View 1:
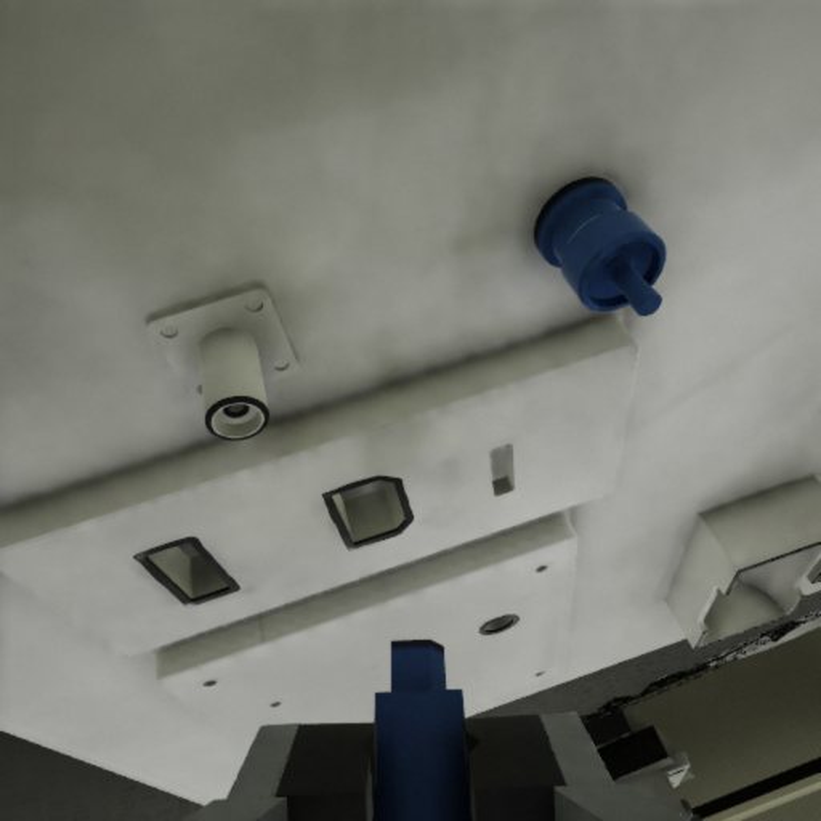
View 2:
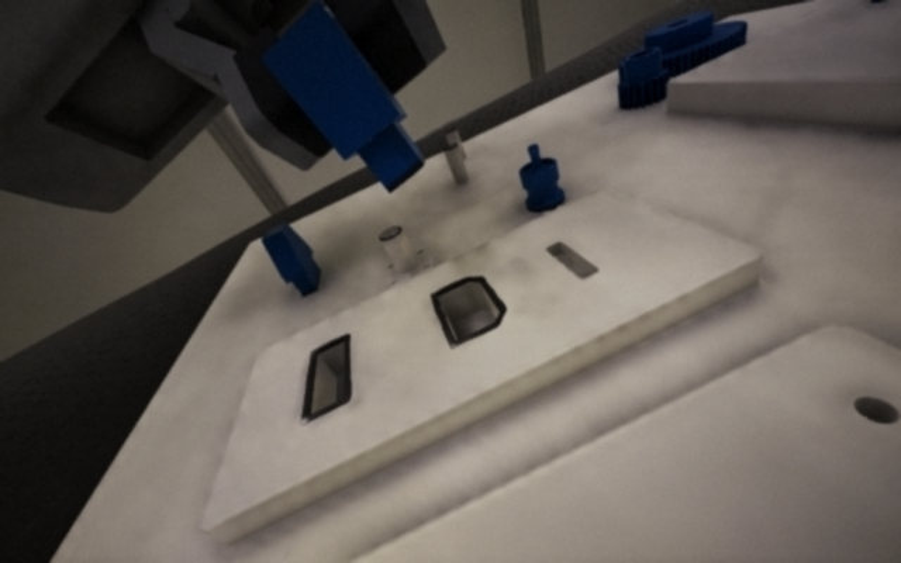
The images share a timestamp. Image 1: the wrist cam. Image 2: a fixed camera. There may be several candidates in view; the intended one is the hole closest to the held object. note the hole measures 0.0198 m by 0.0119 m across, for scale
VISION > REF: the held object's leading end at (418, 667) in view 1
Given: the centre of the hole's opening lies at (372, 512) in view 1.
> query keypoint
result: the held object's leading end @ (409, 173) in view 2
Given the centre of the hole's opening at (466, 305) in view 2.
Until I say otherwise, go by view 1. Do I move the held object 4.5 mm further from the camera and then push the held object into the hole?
No. Tilt the held object's rear end 14° to the right and 10° further from the camera, pivoting on its leading end. Turn it 8° anticlockwise, as seen from its rear end. Then make that move, and push it straight in.

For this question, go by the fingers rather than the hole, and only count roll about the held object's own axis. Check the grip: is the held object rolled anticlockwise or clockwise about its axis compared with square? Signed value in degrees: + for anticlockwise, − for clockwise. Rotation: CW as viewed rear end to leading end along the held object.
0
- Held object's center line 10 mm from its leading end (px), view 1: (420, 733)
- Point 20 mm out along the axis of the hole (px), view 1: (398, 605)
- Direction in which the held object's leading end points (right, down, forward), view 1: [-0.02, -0.64, 0.77]
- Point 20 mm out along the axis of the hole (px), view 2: (435, 236)
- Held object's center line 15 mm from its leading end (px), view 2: (357, 106)
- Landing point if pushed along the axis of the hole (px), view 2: (463, 294)
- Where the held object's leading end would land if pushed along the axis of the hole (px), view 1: (370, 500)
